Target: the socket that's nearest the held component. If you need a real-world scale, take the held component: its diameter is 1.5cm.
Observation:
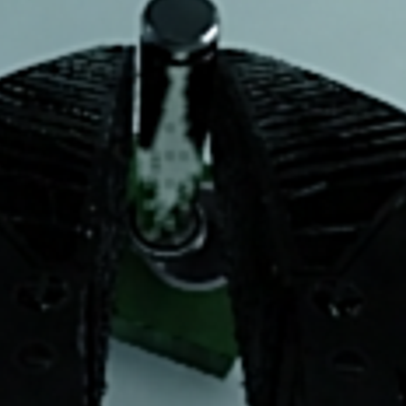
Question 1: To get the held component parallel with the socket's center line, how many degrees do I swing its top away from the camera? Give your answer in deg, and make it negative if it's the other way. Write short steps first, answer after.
Lower end at (165, 226)
50 mm back along its center line: (178, 50)
If it were straight, that would be at (175, 117)
The difference has a component of 70.1 px away from the camera
At about 6.65 px/mm, that's 70.1 / 6.65 = 10.5 mm
Its top leans asin(10.5 / 50) = 12° that way, so its lower end points towards the camera
Final answer: -12
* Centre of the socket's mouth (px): (196, 234)
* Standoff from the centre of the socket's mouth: 3.5 mm
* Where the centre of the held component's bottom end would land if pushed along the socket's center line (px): (164, 232)
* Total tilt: 12 degrees
